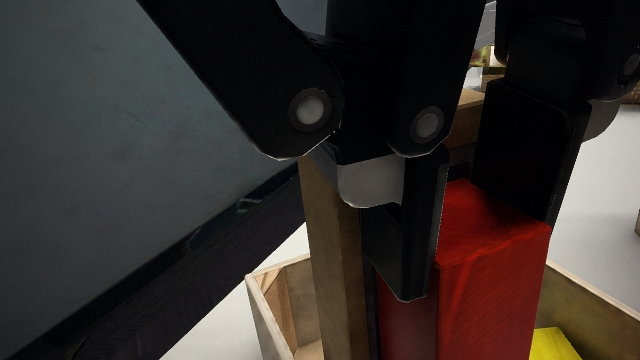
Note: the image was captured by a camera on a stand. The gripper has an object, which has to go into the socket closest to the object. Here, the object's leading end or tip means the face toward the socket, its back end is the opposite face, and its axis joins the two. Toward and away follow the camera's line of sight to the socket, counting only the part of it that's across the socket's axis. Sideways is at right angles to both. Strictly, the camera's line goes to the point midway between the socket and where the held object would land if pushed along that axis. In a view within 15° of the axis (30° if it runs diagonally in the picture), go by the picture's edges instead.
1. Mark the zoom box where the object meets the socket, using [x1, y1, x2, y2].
[280, 50, 590, 360]
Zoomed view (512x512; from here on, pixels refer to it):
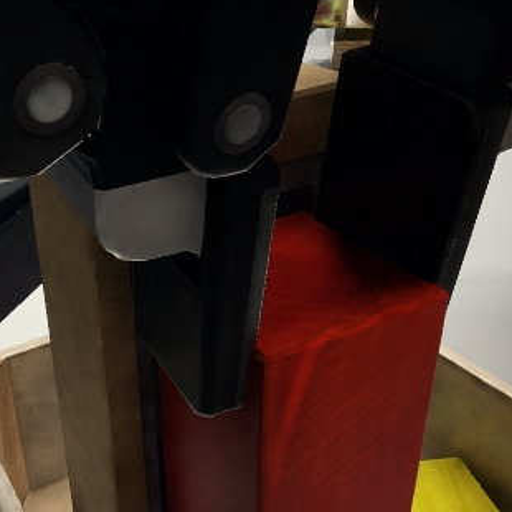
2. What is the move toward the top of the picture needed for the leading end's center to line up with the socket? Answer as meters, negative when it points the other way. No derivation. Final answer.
0.0019
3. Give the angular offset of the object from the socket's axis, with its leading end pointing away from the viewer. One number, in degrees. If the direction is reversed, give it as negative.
0
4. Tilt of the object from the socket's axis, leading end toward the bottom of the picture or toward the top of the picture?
Up
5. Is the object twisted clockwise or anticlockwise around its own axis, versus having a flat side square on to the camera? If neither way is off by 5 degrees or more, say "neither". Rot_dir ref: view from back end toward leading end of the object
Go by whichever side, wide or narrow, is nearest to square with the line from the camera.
Clockwise
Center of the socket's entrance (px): [232, 361]
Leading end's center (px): [229, 373]
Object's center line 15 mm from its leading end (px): [283, 428]
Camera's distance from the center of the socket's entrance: 12.7 cm
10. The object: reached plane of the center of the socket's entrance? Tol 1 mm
Yes
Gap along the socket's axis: 0.0007 m
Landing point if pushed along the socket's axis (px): [227, 370]
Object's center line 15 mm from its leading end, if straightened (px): [285, 426]
